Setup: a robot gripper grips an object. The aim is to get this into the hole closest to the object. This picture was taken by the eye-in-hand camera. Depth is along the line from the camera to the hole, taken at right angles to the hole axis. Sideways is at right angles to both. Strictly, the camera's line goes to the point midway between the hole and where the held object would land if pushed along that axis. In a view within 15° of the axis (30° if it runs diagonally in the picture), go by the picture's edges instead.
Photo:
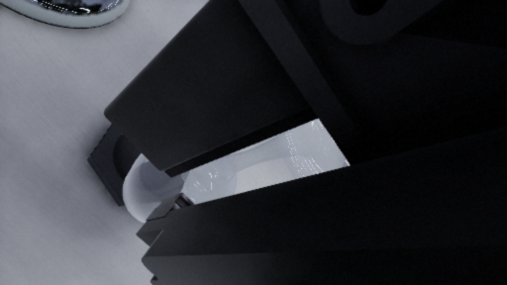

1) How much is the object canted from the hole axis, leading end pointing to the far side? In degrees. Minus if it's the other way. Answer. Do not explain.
-0.4

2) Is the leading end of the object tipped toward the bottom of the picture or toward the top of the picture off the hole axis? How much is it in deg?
Up, 0.4°

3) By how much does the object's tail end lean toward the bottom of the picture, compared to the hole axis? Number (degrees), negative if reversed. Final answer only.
0.4
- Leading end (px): [157, 190]
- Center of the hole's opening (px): [149, 156]
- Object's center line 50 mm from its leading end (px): [180, 182]
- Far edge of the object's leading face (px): [183, 176]
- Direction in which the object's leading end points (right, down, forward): [-0.65, 0.26, 0.72]
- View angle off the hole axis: 24.0°
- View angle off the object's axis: 22.7°
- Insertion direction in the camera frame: [-0.64, 0.27, 0.72]
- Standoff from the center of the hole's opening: 4.4 mm
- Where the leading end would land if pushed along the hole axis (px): [155, 191]
